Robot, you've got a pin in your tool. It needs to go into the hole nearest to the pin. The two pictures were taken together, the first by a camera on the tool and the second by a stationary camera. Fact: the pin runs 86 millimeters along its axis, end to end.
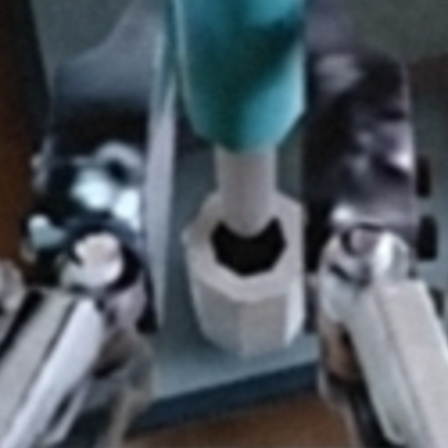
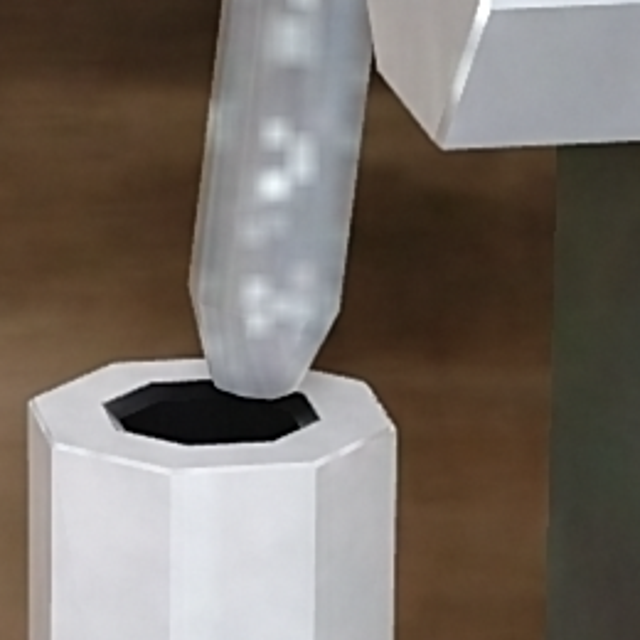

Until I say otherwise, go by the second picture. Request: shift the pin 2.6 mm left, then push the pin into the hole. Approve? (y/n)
No. Swing the pin's upper end 6 degrees left, pivoting on its leading end. Then make that move, and slide it straight in.
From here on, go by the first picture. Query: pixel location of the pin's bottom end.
(247,225)
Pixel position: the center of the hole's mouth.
(248,241)
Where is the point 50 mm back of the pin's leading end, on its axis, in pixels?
(241,70)
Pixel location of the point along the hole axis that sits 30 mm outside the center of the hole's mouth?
(246,176)
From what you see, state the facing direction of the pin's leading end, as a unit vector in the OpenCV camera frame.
[0.03, 0.58, 0.81]
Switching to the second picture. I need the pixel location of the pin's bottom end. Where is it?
(252,387)
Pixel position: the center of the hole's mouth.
(211,411)
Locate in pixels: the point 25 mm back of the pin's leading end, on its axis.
(299,7)
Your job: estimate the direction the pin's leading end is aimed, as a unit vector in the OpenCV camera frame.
[-0.10, 0.94, 0.31]
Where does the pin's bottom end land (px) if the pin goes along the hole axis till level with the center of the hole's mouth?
(252,411)
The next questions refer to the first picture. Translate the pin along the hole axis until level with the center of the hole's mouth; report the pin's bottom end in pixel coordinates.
(247,228)
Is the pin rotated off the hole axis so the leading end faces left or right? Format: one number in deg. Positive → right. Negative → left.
0
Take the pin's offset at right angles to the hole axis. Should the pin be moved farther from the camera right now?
No
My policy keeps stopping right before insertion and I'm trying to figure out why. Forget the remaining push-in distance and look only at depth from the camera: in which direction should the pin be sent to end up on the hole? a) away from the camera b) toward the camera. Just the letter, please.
b
